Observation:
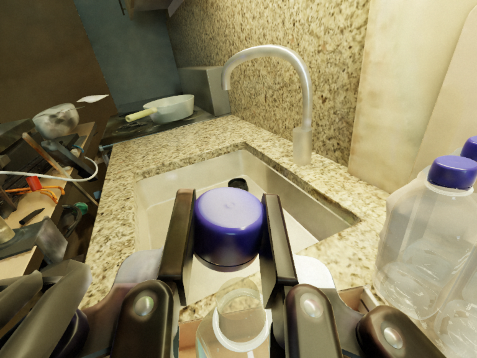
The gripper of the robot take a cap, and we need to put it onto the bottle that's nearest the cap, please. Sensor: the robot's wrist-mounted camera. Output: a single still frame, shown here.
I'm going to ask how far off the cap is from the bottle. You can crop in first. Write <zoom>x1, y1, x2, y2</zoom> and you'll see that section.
<zoom>120, 178, 300, 358</zoom>
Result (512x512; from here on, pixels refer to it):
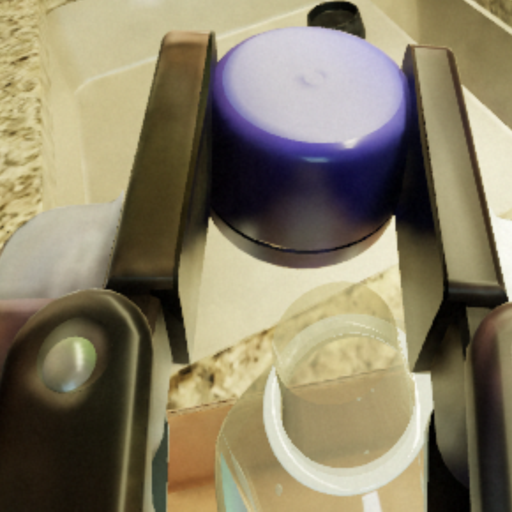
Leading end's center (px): (300, 188)
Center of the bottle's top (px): (334, 337)
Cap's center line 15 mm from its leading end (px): (309, 115)
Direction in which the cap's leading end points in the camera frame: [-0.11, 0.84, 0.53]
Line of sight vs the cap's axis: 41.8°
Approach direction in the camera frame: [0.14, 0.86, 0.50]
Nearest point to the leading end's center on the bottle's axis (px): (300, 195)
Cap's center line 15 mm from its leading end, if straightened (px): (283, 113)
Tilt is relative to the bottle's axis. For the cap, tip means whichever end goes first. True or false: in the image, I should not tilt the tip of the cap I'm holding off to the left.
True
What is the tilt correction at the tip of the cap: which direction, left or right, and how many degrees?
Right, 13.4°
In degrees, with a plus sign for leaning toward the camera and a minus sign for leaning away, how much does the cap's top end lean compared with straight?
+5.1°
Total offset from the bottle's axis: 2 mm
